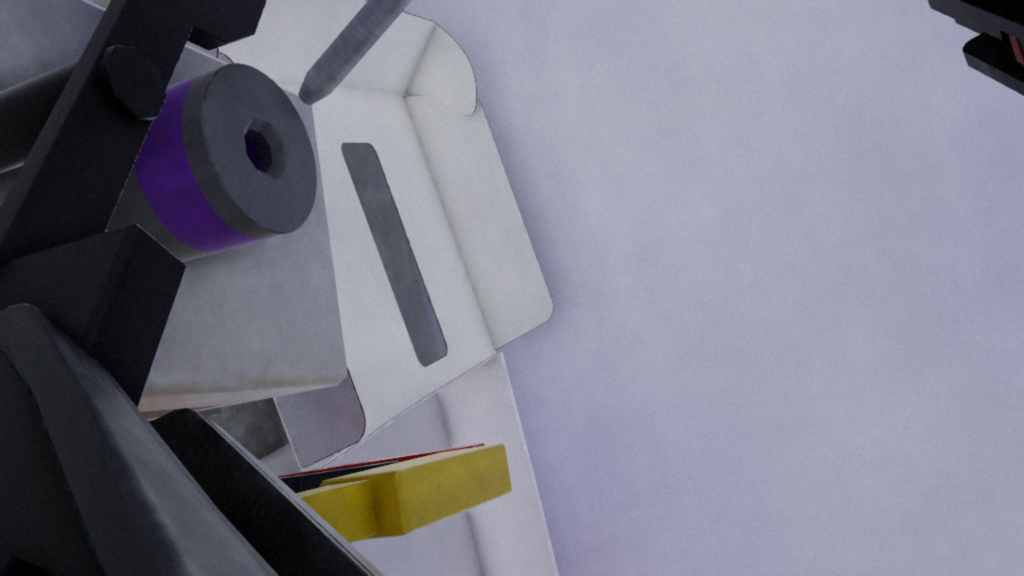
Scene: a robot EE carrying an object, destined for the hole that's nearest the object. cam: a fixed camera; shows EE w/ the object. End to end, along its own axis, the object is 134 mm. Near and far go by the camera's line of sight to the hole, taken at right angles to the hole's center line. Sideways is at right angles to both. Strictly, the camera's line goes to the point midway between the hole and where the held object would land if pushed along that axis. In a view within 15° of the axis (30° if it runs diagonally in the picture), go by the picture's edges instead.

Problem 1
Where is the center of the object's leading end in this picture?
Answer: (304, 100)

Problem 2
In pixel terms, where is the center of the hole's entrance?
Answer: (265, 148)

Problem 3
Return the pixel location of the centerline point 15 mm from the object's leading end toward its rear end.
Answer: (361, 33)

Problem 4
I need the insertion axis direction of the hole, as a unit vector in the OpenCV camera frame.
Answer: [-0.91, 0.20, 0.36]

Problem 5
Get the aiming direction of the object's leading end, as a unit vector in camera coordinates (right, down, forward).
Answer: [-0.69, 0.64, 0.34]

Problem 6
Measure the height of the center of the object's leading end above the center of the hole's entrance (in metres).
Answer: 0.005 m

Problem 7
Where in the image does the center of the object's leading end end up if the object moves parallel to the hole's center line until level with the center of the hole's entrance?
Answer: (277, 109)

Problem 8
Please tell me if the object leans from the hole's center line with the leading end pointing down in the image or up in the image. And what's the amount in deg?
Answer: down, 28°

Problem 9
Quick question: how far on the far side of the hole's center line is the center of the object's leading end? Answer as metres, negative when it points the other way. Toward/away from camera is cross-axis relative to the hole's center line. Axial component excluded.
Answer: +0.008

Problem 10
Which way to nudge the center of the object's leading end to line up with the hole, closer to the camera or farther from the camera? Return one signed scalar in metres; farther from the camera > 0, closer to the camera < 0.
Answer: -0.008

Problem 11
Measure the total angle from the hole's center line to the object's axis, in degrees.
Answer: 28°
